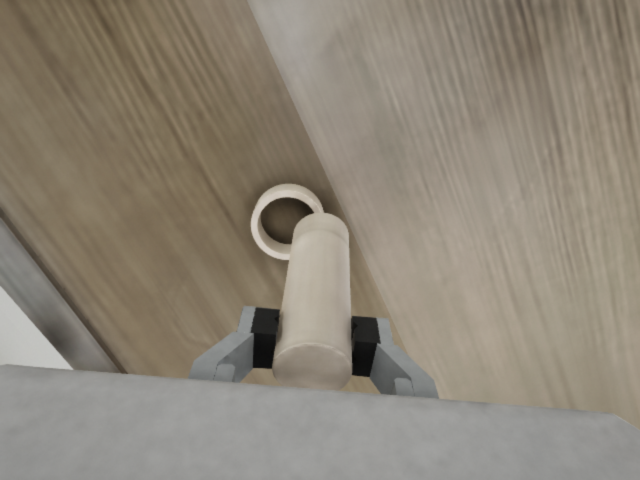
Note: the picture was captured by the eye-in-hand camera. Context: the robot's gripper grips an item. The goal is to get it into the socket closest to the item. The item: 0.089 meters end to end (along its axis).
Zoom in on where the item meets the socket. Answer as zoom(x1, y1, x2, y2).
zoom(220, 170, 470, 420)
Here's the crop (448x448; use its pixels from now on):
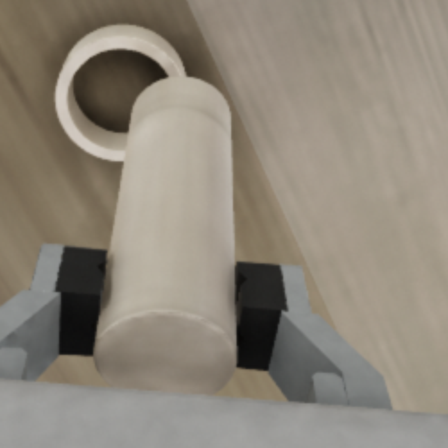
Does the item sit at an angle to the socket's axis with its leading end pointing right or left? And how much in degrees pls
0.7° right
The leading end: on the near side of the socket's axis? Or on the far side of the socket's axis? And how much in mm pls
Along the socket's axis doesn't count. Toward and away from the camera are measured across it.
0.9 mm to the far side
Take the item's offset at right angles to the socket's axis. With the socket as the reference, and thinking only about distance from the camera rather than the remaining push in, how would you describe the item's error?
Further from the camera than the target
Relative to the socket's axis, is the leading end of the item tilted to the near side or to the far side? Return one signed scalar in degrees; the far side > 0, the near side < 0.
-12.2
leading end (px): x=180, y=117
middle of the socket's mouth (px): x=121, y=101
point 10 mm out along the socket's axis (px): x=119, y=113
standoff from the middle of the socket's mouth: 7.0 mm
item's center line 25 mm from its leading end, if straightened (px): x=181, y=152
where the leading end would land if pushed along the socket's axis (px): x=180, y=109
